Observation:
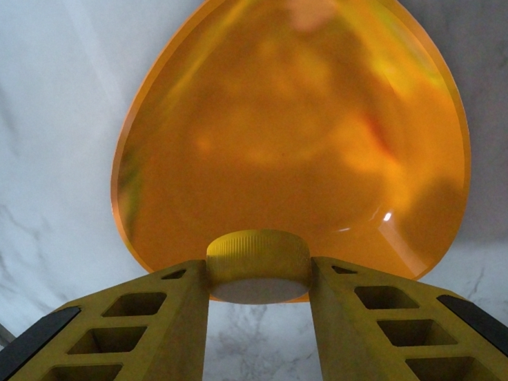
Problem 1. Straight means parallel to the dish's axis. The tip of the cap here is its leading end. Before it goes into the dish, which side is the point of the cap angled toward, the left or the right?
It's angled toward the right.

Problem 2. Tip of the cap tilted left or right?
Right

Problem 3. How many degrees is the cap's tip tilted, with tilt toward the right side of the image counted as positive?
2°

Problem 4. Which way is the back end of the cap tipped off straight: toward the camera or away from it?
The back end is tipped away from the camera.

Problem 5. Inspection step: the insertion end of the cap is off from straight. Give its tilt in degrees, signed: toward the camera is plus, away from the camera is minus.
23°

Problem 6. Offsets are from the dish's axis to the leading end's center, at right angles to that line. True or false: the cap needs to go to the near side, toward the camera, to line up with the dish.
True

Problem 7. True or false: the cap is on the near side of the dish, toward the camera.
False

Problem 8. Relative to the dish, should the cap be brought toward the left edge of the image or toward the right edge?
It should be brought toward the right edge.

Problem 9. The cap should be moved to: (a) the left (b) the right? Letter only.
b
